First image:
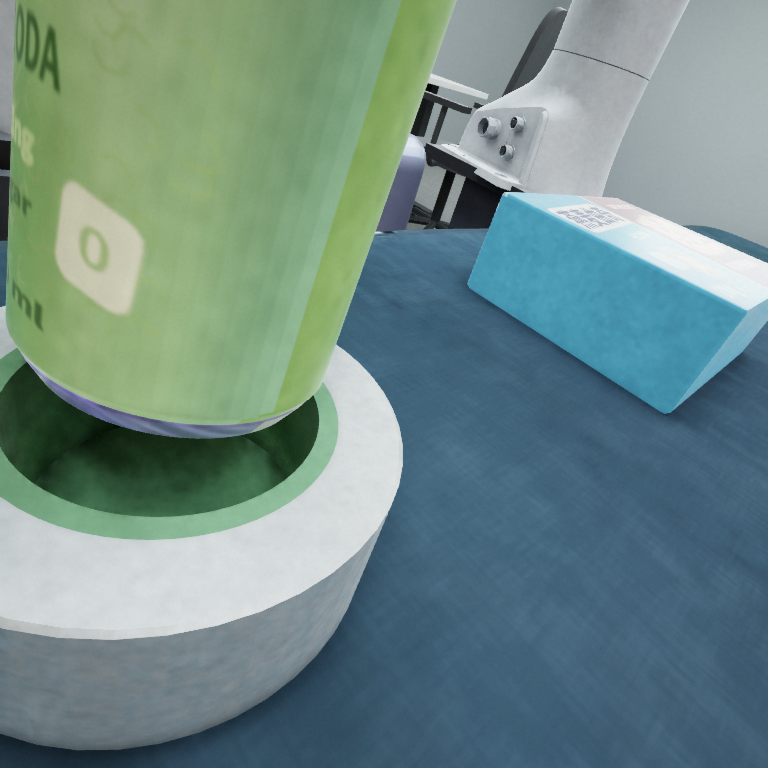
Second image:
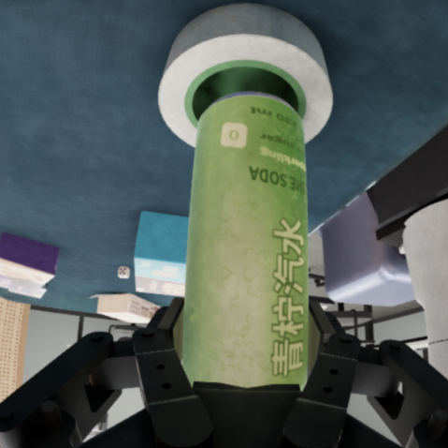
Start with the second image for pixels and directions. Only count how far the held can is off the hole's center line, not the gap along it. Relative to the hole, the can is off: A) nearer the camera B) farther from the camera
B

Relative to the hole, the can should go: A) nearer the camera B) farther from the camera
A

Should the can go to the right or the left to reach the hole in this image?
The left

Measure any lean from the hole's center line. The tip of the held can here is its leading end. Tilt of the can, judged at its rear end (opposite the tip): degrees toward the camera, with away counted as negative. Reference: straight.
-9°
